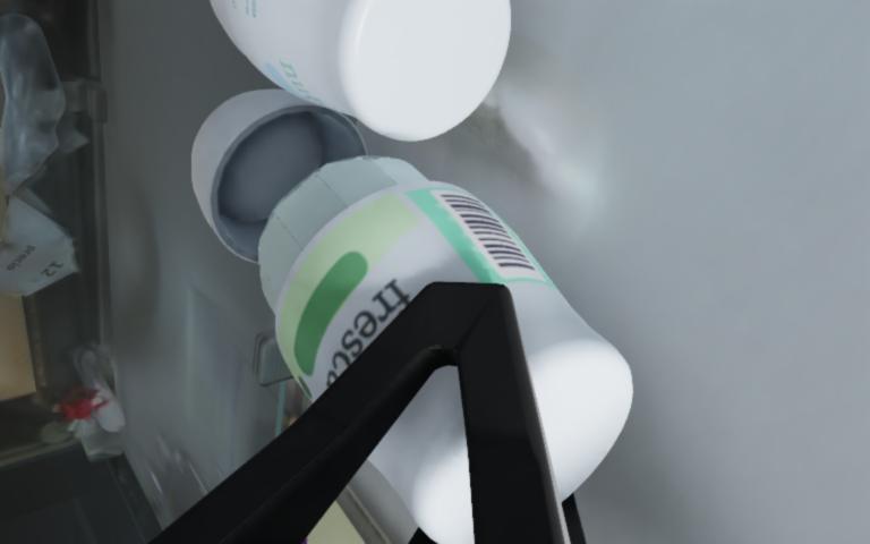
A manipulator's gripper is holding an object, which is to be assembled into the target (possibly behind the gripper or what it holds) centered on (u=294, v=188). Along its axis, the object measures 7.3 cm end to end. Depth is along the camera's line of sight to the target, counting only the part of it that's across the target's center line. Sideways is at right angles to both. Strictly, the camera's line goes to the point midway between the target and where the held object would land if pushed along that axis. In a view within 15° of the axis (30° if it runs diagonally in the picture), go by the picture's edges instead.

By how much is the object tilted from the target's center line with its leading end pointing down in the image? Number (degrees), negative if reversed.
-5
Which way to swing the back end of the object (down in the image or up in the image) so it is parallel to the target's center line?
up
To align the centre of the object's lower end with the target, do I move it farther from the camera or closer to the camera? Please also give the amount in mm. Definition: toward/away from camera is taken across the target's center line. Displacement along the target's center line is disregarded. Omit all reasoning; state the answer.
18.5 mm farther
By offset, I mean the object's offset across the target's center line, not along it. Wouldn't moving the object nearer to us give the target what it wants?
No
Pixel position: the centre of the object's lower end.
[349, 240]
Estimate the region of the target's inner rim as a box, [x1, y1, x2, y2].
[217, 112, 362, 257]
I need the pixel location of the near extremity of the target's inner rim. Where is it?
[241, 140]
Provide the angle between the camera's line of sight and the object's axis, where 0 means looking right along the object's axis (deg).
43
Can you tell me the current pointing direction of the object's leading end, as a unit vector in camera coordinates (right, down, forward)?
[-0.53, -0.55, 0.65]
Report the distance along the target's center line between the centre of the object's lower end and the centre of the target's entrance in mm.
52.5 mm
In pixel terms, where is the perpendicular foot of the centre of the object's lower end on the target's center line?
[390, 274]
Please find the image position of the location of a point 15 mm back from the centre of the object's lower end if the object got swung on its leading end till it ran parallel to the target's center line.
[383, 272]
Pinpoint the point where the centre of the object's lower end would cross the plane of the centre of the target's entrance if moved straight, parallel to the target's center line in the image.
[252, 154]
